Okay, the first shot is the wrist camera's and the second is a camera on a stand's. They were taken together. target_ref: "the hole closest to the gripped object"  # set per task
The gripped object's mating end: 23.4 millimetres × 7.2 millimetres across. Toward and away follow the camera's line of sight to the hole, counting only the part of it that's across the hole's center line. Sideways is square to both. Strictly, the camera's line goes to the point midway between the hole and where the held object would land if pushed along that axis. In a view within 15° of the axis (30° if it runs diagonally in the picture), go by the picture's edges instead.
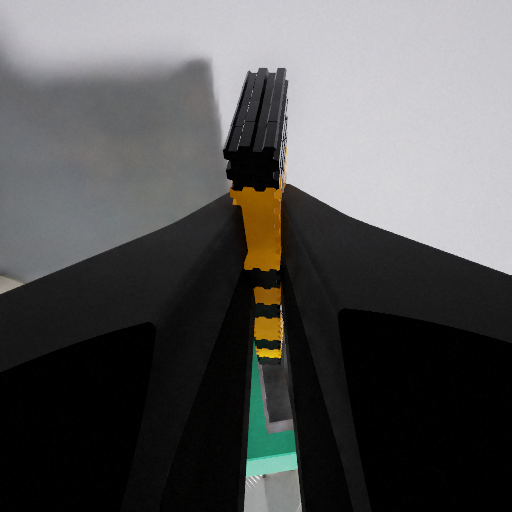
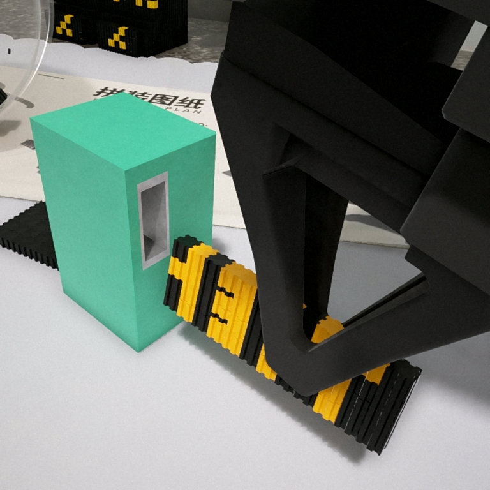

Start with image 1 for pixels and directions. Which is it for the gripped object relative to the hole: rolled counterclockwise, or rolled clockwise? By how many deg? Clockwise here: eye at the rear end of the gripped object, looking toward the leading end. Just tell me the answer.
clockwise, 13.7°

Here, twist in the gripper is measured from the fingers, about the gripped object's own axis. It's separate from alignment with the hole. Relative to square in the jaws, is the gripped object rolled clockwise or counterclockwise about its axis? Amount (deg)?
clockwise, 5.9°

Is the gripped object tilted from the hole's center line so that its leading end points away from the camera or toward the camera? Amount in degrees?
away, 0.8°

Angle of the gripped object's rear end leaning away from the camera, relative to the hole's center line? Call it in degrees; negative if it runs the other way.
-0.8

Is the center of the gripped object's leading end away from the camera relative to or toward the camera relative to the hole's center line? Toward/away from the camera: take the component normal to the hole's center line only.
away

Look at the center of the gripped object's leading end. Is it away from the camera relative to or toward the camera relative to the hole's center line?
away

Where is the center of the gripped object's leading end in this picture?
(272, 331)

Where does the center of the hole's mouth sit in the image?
(277, 378)

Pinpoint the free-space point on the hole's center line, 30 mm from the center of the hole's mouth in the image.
(275, 340)

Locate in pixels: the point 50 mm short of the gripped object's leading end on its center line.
(268, 229)

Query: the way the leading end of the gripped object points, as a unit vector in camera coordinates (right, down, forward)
[0.06, 0.62, 0.78]

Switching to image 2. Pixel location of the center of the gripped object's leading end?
(174, 269)

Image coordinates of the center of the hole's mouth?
(154, 222)

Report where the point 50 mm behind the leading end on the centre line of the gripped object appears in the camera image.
(306, 353)

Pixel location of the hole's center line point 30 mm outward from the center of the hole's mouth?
(227, 266)

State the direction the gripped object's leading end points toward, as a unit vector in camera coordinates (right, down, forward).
[-0.76, -0.42, 0.50]

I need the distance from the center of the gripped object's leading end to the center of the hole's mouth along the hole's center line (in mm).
9.4 mm

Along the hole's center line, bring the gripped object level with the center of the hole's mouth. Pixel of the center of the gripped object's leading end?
(154, 256)

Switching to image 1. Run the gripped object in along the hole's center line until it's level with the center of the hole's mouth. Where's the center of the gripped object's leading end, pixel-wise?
(273, 342)

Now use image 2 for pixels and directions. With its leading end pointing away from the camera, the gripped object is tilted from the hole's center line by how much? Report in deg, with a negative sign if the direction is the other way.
+0.9

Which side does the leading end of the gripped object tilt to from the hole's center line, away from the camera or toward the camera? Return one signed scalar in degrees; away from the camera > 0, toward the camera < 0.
+0.9
